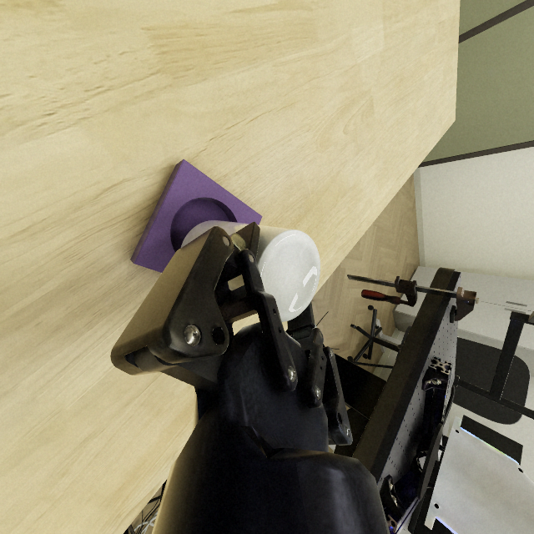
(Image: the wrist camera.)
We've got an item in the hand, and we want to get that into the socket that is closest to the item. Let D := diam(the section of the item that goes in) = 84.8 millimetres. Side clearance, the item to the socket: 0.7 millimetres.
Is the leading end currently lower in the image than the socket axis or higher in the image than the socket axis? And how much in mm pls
Lower, 23.2 mm
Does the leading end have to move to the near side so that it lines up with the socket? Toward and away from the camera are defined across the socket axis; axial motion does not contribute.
Yes
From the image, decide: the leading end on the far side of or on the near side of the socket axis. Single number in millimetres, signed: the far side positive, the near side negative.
+9.9
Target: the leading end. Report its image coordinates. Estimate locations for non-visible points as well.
(215, 256)
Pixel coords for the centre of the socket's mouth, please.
(208, 235)
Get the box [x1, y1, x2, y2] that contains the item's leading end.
[179, 220, 244, 290]
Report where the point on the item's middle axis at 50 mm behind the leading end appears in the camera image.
(237, 262)
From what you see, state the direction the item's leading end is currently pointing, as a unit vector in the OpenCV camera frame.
[-0.64, -0.16, 0.75]
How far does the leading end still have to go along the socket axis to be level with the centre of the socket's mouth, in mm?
Can't tell exactly at this size: about 0 to 18 mm. A closer look would help.
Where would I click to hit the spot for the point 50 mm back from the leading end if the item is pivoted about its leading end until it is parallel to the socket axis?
(237, 262)
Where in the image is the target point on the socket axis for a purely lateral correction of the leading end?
(211, 235)
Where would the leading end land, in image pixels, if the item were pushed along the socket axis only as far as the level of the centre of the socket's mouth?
(212, 255)
